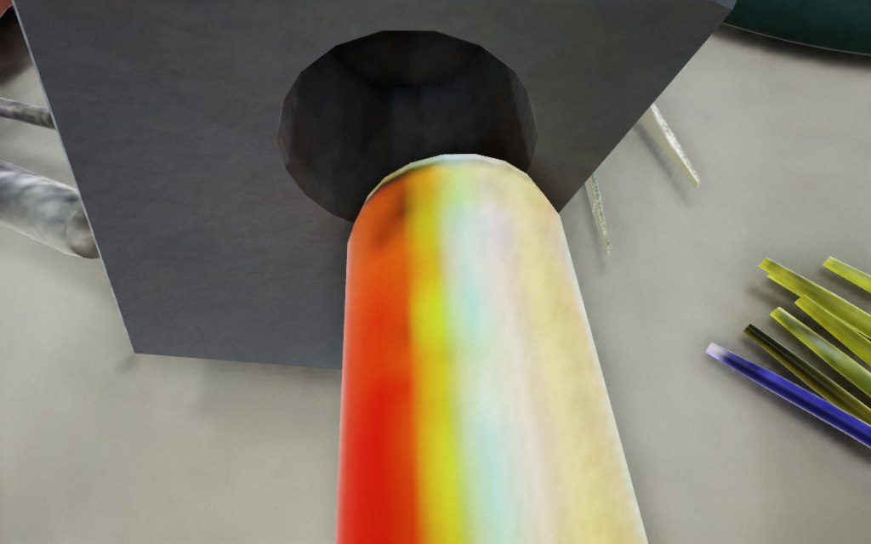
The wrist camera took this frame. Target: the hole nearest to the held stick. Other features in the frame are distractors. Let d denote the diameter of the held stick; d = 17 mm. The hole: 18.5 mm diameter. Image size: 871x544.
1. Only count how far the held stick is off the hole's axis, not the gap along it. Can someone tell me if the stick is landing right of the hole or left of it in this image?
It's landing right of it.
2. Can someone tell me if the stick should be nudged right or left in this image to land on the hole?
It should be nudged left.
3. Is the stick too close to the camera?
No.
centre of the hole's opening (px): (409, 153)
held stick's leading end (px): (452, 221)
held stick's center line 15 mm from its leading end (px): (471, 394)
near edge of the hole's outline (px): (395, 29)
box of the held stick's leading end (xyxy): [355, 148, 548, 273]
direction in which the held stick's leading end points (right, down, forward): [-0.07, -0.83, 0.55]
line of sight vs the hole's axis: 42°
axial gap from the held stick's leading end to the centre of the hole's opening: 1.0 mm
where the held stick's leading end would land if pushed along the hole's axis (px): (451, 212)
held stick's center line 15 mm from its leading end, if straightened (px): (469, 393)
